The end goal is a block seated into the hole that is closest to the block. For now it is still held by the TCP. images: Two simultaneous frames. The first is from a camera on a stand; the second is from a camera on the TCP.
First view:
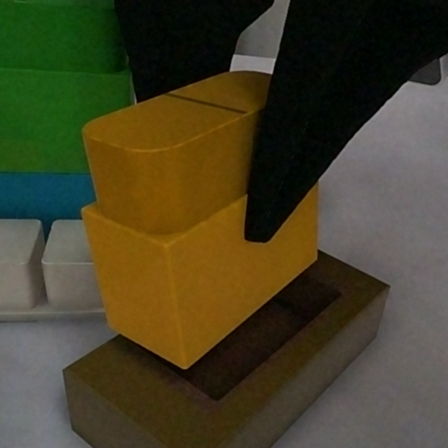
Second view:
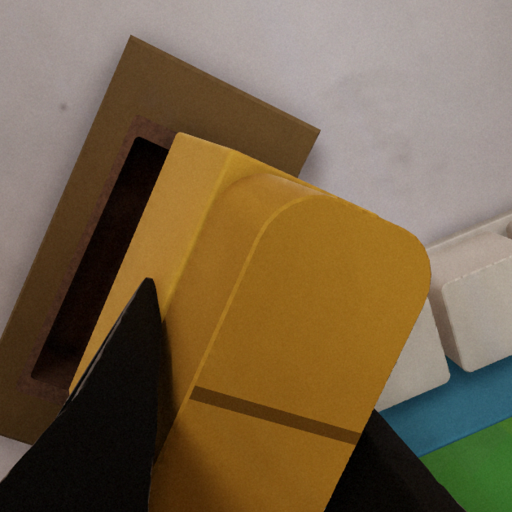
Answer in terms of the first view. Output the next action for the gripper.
Tilt the block's tail end 7 deg right, pivoting on its leading end. Move the block 9 mm right and 1 mm farther from the camera. Then slide it straight in.

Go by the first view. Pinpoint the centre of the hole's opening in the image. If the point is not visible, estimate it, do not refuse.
(248, 317)

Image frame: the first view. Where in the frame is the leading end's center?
(221, 290)

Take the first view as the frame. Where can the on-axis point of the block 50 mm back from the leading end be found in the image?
(206, 131)

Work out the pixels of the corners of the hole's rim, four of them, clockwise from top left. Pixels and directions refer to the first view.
(135, 344), (270, 255), (342, 293), (217, 402)

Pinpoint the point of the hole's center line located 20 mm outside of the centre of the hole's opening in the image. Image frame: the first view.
(253, 266)

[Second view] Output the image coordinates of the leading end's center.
(182, 286)

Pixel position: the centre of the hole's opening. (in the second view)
(143, 285)

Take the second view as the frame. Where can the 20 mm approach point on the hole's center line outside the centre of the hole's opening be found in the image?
(146, 315)

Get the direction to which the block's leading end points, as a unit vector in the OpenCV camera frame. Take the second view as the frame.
[-0.28, -0.23, 0.93]

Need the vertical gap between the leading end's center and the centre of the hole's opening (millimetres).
11 mm

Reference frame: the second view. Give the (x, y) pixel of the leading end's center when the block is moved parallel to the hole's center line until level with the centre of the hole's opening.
(178, 272)

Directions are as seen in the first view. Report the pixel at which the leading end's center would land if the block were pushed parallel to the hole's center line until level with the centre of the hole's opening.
(219, 317)
